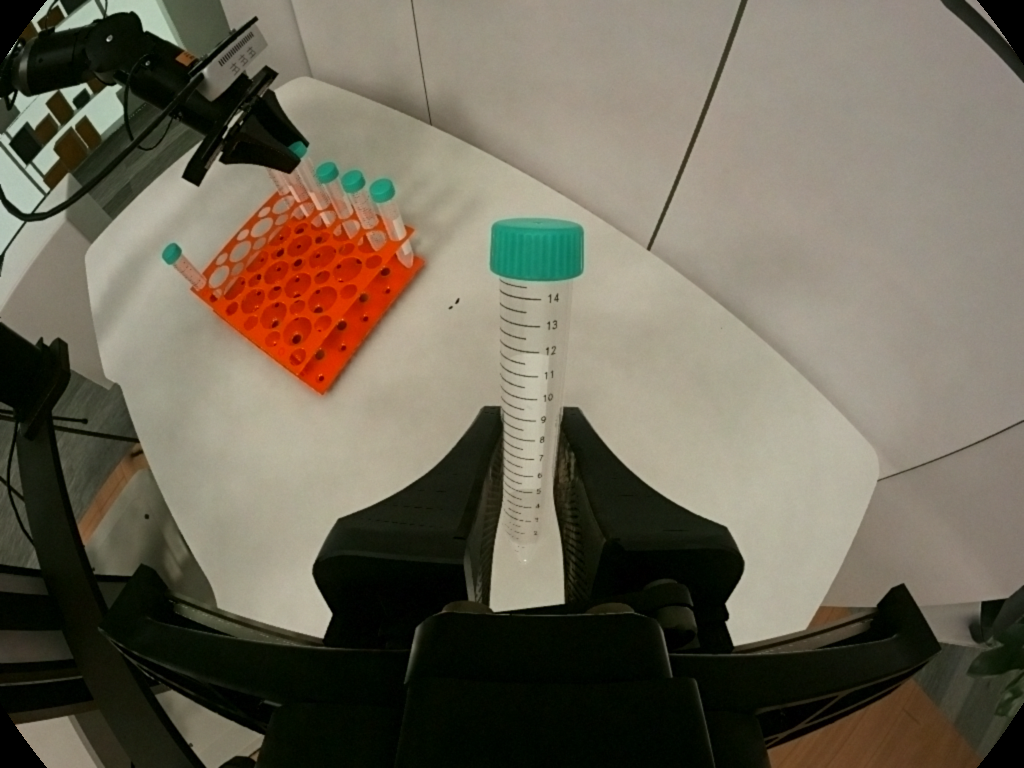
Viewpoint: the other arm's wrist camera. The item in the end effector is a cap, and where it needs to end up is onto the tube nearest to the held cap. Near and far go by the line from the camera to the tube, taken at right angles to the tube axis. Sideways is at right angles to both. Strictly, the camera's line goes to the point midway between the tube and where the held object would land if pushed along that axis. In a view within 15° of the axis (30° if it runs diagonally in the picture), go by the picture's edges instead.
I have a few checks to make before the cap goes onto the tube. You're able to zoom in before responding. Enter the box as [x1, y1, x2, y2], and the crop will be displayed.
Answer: [260, 100, 360, 200]
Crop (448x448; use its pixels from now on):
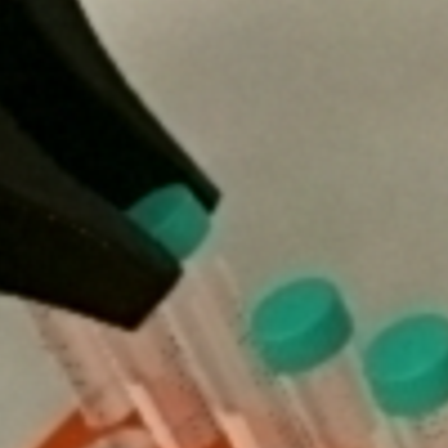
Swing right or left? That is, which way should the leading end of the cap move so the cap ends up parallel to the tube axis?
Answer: Left
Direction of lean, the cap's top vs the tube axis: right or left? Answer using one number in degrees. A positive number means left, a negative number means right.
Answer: 8
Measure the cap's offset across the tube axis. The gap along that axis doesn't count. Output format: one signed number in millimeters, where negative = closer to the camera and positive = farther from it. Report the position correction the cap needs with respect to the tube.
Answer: -4.2
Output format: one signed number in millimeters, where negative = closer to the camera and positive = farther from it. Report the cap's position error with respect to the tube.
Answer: 4.2
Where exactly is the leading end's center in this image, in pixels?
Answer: x=170, y=247
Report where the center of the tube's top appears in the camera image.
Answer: x=191, y=279
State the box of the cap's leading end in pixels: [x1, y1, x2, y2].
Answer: [130, 215, 212, 281]
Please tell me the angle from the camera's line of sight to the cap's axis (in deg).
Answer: 66 deg
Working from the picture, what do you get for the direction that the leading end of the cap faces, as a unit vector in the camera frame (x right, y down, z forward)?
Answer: [0.17, 0.35, 0.92]
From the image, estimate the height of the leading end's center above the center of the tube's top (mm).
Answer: 7.6 mm
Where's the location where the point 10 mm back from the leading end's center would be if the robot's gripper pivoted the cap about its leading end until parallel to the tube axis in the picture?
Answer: x=154, y=214
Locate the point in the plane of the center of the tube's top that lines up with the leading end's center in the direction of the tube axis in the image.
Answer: x=183, y=272
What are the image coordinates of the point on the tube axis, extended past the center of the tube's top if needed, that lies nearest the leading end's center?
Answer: x=178, y=253
